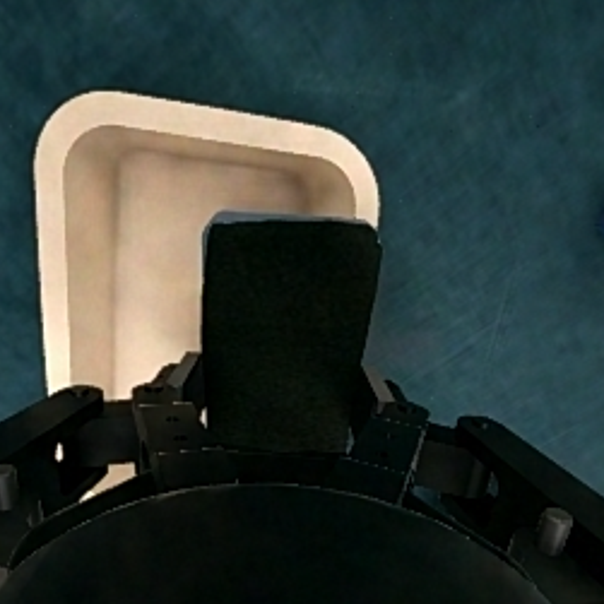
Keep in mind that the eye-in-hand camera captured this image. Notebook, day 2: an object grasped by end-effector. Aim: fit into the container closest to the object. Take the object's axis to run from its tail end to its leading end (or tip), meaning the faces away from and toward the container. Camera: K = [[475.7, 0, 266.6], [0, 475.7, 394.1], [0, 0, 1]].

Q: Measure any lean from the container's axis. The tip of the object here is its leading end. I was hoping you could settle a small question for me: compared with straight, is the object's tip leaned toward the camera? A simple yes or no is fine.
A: Yes
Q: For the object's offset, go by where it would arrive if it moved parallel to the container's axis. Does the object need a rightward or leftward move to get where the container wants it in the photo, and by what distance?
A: Leftward, 32.6 mm
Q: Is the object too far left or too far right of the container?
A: right
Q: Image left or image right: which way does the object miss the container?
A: Image right
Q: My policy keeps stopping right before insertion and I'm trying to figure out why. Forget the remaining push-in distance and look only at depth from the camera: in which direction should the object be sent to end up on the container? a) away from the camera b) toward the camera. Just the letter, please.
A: a
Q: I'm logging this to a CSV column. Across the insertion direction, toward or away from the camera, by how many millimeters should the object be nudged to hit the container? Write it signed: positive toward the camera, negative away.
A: -1.8
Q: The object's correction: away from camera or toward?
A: Away from the camera.
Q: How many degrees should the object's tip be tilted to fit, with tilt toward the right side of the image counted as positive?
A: -8°
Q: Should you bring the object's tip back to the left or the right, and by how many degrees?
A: The left, 8°
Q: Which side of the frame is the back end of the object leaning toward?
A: Left
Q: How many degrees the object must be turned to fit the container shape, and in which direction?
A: 6° clockwise
